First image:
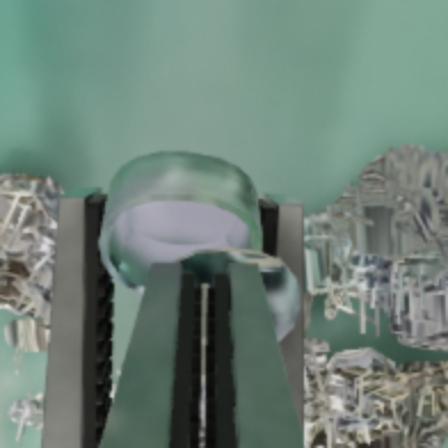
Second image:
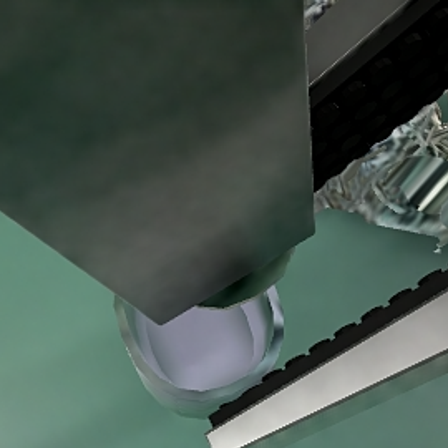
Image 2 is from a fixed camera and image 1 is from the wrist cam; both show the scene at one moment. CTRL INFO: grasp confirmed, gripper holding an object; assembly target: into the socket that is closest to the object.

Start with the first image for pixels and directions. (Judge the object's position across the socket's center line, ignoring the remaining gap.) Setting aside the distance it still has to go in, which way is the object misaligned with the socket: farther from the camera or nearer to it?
Farther
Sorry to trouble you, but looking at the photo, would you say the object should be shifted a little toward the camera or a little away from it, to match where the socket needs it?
toward
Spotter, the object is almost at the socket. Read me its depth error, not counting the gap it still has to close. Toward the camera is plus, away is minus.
-6.9 mm
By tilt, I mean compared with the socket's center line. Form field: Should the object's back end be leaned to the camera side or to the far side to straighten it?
The back end should be leaned 13.4° to the far side.
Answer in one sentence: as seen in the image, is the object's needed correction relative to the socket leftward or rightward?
Its needed correction is leftward.
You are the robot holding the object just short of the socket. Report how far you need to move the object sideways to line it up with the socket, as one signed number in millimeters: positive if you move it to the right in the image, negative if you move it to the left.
-7.6 mm
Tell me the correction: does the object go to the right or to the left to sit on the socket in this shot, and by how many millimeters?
To the left, 7.6 millimeters
